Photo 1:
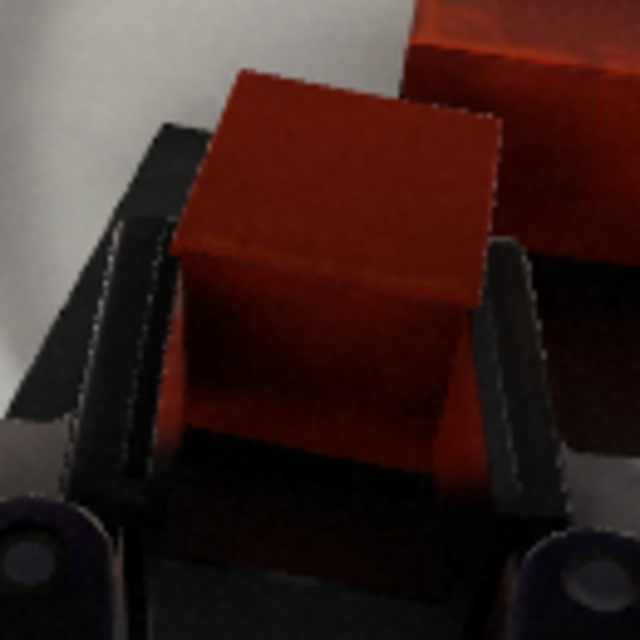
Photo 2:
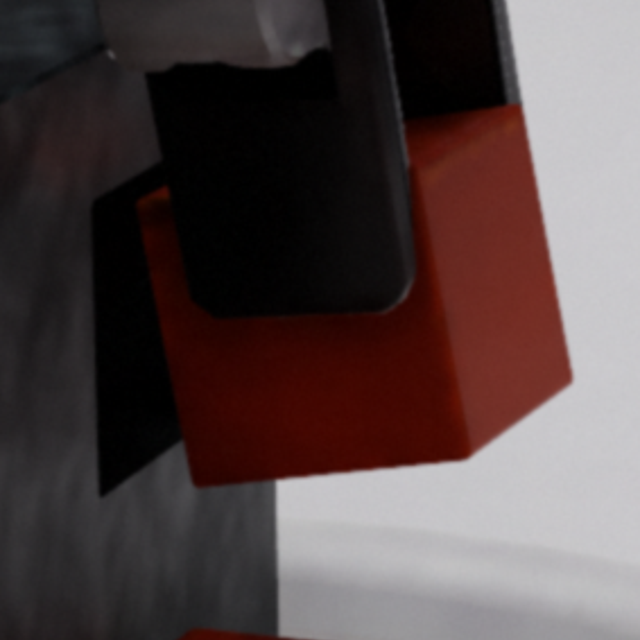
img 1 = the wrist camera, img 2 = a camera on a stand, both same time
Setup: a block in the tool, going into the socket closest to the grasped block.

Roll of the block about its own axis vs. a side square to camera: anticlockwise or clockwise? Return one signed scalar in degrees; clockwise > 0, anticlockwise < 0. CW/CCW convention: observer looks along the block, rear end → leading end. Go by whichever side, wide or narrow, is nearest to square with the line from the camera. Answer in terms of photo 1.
4
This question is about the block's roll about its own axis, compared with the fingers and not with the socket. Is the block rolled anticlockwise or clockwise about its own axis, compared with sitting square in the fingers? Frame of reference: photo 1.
clockwise
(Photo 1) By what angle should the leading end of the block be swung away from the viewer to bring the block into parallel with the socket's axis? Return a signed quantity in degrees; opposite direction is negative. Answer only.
-11
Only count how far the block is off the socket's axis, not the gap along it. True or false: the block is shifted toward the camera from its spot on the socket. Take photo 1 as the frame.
True
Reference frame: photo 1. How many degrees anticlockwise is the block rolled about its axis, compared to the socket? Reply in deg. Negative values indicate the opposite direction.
-1
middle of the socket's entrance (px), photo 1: (300, 395)
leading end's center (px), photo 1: (321, 355)
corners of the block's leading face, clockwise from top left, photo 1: (225, 245), (461, 291), (433, 478), (164, 422)
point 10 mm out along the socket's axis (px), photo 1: (308, 330)
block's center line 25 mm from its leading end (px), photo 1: (345, 200)
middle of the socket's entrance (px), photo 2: (155, 312)
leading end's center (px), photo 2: (223, 309)
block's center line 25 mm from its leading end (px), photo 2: (463, 282)
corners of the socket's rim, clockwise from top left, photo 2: (90, 201), (210, 132), (216, 415), (98, 500)
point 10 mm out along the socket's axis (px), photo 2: (252, 320)
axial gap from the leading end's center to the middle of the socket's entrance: 7.8 mm
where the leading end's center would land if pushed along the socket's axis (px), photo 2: (147, 303)
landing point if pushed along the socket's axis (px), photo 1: (315, 405)
